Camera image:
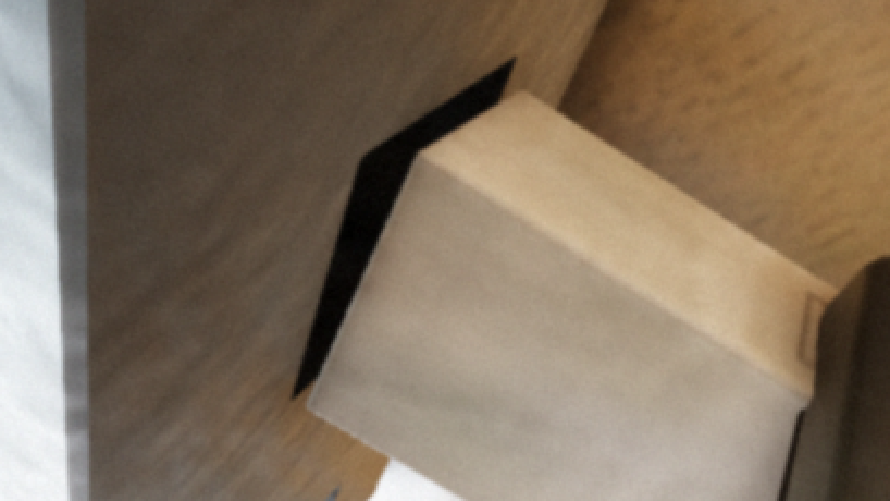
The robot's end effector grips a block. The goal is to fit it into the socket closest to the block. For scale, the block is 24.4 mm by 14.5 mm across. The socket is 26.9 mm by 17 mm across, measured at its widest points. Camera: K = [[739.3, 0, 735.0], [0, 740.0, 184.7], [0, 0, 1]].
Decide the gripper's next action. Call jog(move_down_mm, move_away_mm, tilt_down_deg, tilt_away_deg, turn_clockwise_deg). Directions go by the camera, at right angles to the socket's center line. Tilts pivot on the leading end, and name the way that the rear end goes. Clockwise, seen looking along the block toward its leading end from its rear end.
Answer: jog(-0.3, 0.7, 1, -1, -9)
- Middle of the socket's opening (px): (403, 230)
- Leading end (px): (415, 243)
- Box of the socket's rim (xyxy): [289, 54, 518, 403]
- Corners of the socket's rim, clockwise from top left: (360, 156), (518, 54), (428, 273), (289, 403)
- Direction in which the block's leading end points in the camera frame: [-0.84, -0.54, -0.07]
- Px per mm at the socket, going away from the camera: 3.7
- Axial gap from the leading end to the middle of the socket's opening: 1 mm
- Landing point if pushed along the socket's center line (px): (398, 232)
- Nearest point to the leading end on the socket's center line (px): (419, 240)
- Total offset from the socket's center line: 1 mm
